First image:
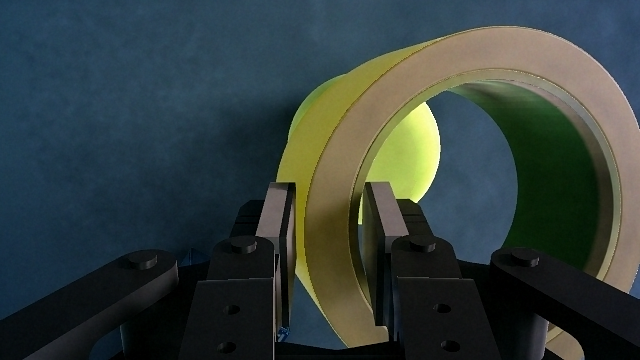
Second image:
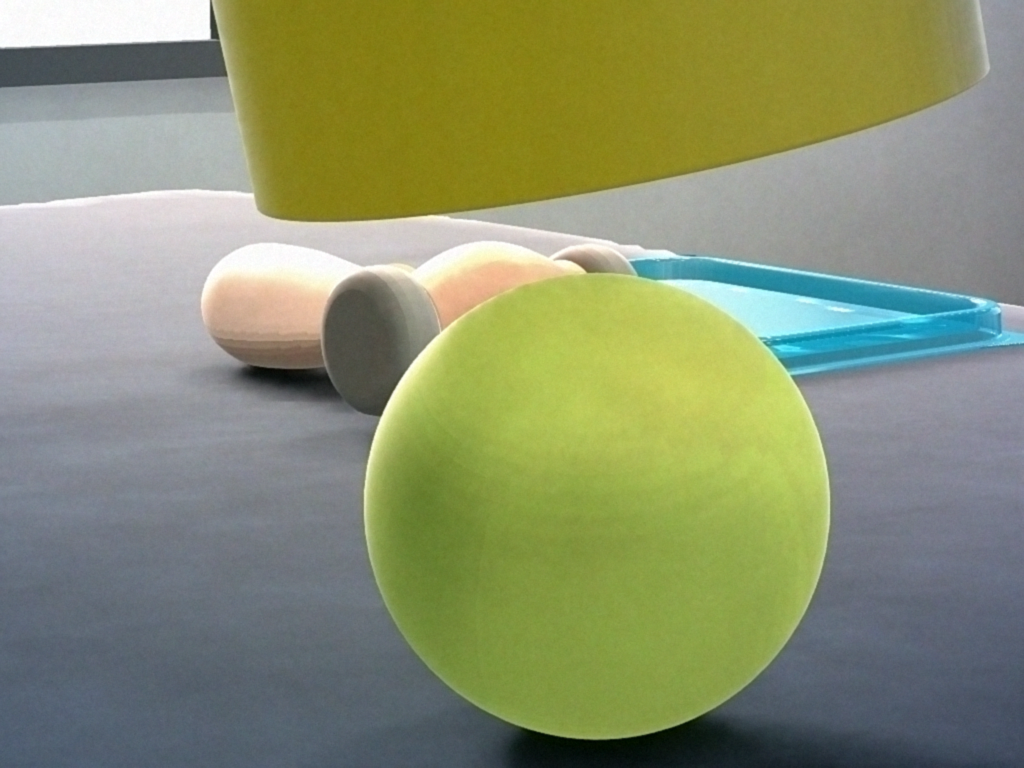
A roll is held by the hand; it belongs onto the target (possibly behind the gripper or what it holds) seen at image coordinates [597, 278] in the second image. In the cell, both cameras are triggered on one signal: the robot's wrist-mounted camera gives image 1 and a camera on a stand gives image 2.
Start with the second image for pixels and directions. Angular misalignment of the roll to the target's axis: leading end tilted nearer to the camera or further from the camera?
further
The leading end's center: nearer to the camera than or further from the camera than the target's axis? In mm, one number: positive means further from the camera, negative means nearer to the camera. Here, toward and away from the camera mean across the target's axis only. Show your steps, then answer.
The second image: leading end at (619, 138), target at (597, 278)
The first image: leading end at (421, 194), target at (388, 169)
Let g be the gap along the axis, d the offset away from the second image's camera, and s the offset to the right in the second image
s ≈ 3.0 mm
In the second image it looks 19.4 mm out along the axis: 0.99 g + 0.13 d = 19.4
In the first image it looks 14.4 mm out along the axis: 0.44 g + 0.75 d + 0.49 s = 14.4
Solving: g = 18.8 mm, d = 6.2 mm
Answer: 6.2
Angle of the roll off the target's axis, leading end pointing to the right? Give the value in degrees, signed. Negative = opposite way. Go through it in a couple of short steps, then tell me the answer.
Leading end at (619, 138)
10 mm back along its center line: (605, 67)
If it were straight, that would be at (619, 66)
The difference has a component of 13.6 px to the left
At about 7.23 px/mm, that's 13.6 / 7.23 = 1.9 mm
Its rear end leans asin(1.9 / 10) = 11° that way, so its leading end points to the right
Answer: 11
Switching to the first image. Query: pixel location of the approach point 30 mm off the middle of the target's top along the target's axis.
(418, 195)
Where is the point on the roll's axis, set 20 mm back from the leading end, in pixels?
(445, 203)
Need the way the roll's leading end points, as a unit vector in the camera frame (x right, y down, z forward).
[-0.22, -0.11, 0.97]
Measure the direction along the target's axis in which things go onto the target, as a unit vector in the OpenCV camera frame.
[-0.23, -0.30, 0.93]
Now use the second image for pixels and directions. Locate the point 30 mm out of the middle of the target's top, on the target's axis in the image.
(597, 59)
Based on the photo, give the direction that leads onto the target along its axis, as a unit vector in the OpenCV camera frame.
[0.00, 0.99, 0.17]
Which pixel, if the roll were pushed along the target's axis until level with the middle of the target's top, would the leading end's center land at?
(618, 272)
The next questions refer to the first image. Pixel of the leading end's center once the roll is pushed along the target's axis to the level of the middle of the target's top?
(402, 178)
